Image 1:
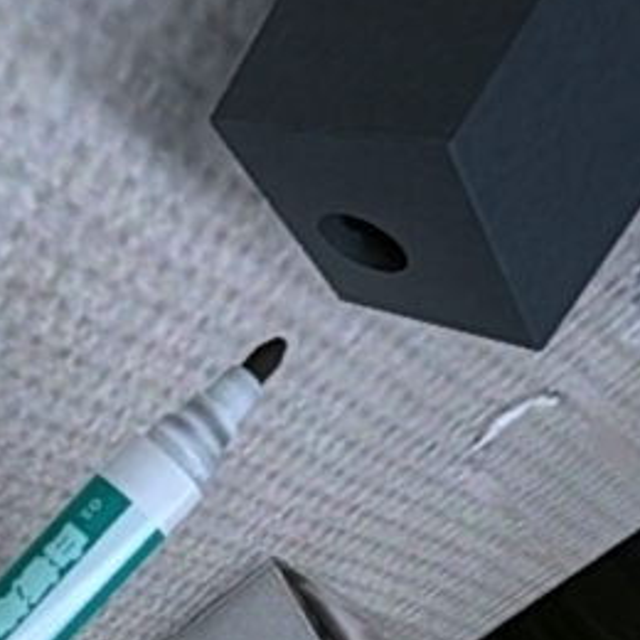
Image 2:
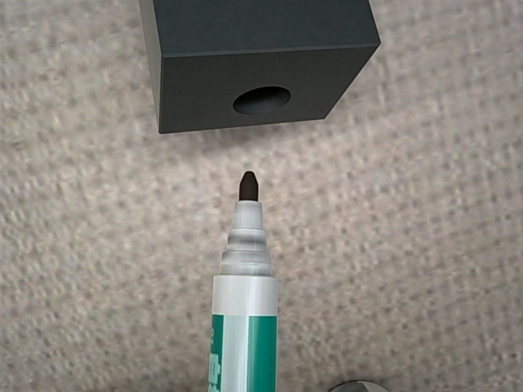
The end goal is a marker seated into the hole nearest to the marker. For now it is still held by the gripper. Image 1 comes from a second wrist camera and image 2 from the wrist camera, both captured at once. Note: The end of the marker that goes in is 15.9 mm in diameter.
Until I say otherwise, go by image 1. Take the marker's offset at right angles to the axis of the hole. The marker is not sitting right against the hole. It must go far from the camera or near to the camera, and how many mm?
Far from the camera, by 9 mm.

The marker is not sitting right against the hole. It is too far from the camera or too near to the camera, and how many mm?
Too near to the camera, by 9 mm.

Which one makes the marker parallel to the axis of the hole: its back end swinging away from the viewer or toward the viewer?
away

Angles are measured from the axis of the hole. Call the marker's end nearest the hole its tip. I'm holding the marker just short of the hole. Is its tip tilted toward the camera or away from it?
Away from the camera.

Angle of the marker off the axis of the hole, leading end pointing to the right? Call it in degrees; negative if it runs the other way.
12
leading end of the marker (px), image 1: (283, 340)
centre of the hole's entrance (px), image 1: (361, 243)
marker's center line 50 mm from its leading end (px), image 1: (71, 569)
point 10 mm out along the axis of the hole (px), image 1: (327, 299)
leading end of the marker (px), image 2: (249, 171)
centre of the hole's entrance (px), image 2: (262, 101)
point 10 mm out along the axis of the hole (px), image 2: (269, 134)
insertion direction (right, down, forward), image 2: [-0.19, -0.95, 0.26]
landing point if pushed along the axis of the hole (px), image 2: (234, 97)
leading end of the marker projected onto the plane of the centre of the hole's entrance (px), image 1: (359, 216)

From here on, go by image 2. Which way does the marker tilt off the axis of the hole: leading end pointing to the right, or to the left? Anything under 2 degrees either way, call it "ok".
right

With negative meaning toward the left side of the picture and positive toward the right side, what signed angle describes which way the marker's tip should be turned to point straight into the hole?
-13°
